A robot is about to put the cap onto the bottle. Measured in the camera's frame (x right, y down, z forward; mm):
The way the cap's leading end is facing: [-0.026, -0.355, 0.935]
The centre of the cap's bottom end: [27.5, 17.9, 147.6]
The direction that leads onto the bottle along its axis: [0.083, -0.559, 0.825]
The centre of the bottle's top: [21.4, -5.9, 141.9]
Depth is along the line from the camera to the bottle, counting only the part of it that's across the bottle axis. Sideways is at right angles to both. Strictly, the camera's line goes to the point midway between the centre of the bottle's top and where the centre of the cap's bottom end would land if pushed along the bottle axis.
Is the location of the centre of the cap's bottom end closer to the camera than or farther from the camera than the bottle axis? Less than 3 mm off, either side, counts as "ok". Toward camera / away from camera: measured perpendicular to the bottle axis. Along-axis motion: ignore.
farther
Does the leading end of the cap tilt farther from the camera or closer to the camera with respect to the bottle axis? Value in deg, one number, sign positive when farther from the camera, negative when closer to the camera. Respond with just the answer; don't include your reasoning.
12.2
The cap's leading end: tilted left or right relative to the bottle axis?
left
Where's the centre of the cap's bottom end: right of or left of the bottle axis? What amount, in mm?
2.8 mm right
